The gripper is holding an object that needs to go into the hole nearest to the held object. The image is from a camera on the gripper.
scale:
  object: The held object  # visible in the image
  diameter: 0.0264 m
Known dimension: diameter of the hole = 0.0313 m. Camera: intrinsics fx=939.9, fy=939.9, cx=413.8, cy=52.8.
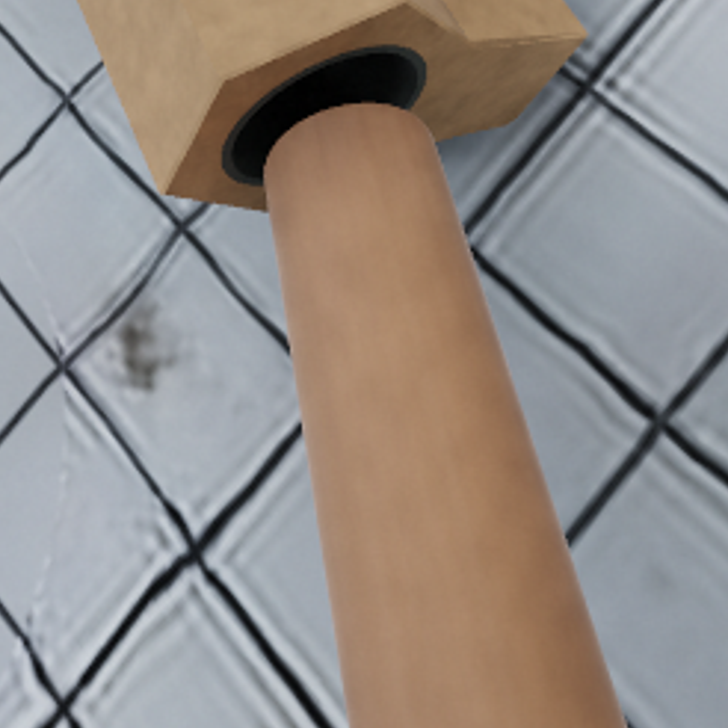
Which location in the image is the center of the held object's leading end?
(349, 160)
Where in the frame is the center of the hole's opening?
(327, 119)
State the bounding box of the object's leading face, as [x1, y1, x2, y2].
[263, 100, 433, 214]
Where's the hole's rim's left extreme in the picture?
(236, 169)
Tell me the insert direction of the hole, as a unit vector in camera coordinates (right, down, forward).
[-0.47, -0.76, 0.45]
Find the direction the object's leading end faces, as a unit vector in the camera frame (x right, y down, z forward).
[-0.23, -0.68, 0.69]
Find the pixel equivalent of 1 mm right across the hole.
6.6
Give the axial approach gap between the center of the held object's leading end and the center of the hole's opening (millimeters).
6.9
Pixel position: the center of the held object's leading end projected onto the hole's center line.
(347, 155)
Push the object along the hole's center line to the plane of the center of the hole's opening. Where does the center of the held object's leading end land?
(330, 124)
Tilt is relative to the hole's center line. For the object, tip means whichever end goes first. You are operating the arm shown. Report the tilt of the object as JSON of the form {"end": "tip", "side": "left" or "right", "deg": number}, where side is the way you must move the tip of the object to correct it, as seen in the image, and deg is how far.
{"end": "tip", "side": "left", "deg": 12}
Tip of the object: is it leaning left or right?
Right.
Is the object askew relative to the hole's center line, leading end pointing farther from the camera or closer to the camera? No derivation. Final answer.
Farther
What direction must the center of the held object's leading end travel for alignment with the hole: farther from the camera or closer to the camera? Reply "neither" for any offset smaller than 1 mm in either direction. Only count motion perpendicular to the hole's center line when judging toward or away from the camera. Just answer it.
Closer
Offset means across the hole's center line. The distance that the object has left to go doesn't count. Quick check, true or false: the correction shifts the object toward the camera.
True
